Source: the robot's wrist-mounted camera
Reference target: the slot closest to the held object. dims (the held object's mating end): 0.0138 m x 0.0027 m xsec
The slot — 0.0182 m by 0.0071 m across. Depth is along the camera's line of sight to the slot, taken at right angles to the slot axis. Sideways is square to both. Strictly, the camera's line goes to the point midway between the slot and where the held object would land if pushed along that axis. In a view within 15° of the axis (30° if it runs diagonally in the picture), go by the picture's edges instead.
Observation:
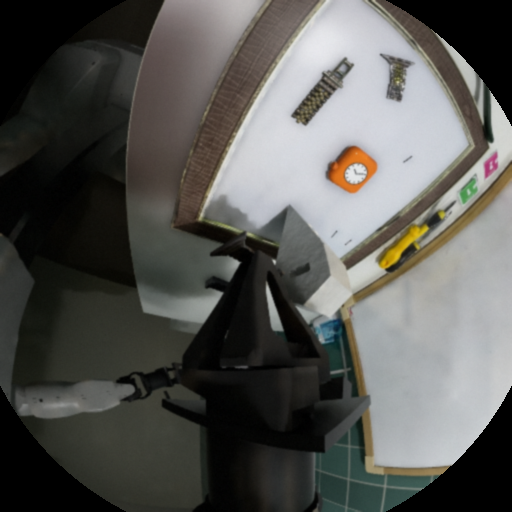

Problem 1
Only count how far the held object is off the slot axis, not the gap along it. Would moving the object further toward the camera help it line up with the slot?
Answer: Yes
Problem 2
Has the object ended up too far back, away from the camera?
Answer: Yes
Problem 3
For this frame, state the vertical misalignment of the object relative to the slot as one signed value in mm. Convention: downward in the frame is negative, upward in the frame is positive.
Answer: -12.2 mm
